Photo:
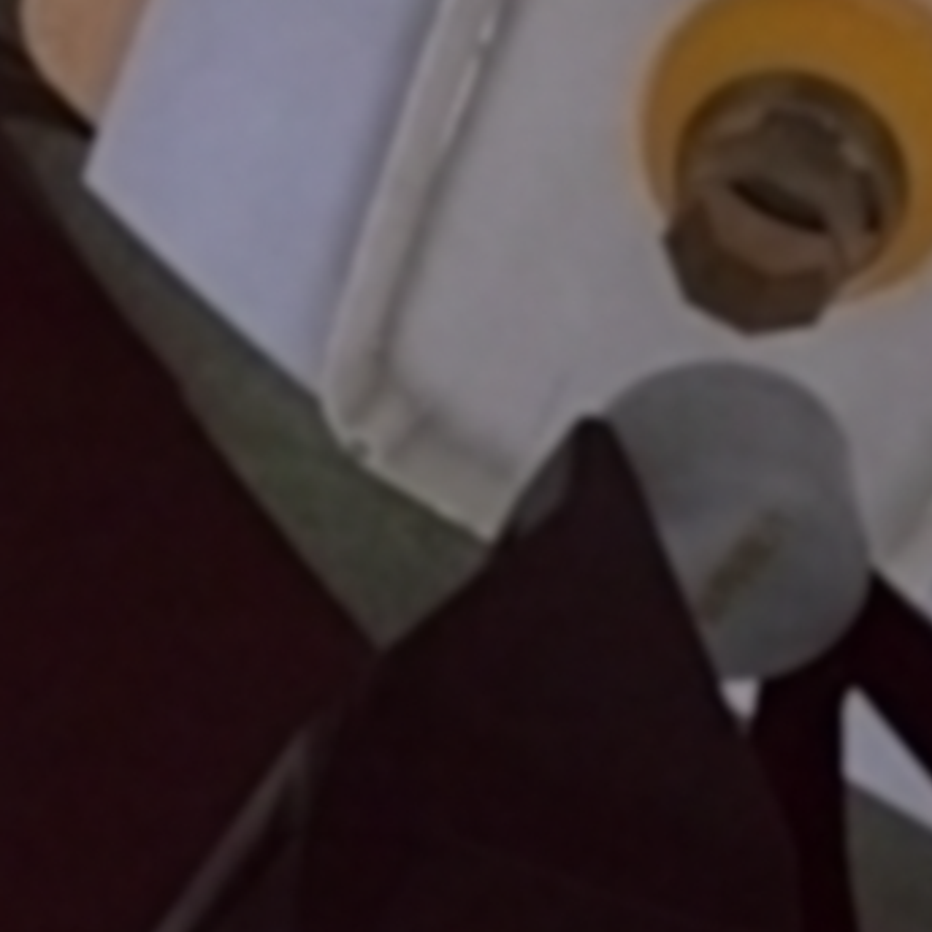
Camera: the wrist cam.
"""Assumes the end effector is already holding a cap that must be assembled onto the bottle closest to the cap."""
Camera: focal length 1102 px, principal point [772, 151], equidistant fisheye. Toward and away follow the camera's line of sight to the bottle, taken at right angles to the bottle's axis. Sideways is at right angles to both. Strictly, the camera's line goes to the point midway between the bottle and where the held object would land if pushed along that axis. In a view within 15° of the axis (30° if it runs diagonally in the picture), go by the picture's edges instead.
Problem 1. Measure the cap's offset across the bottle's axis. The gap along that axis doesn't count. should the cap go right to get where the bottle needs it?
no

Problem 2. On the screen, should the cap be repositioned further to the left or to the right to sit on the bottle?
It should be repositioned further to the left.

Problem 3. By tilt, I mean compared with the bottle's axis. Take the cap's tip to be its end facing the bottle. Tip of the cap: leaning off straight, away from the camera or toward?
Away

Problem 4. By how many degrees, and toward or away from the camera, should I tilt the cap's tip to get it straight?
8 degrees, toward the camera.

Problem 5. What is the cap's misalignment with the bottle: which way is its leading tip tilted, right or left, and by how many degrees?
Left, 15 degrees

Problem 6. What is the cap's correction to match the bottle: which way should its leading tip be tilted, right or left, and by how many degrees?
Right, 15 degrees

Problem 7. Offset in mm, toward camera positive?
-11.0 mm
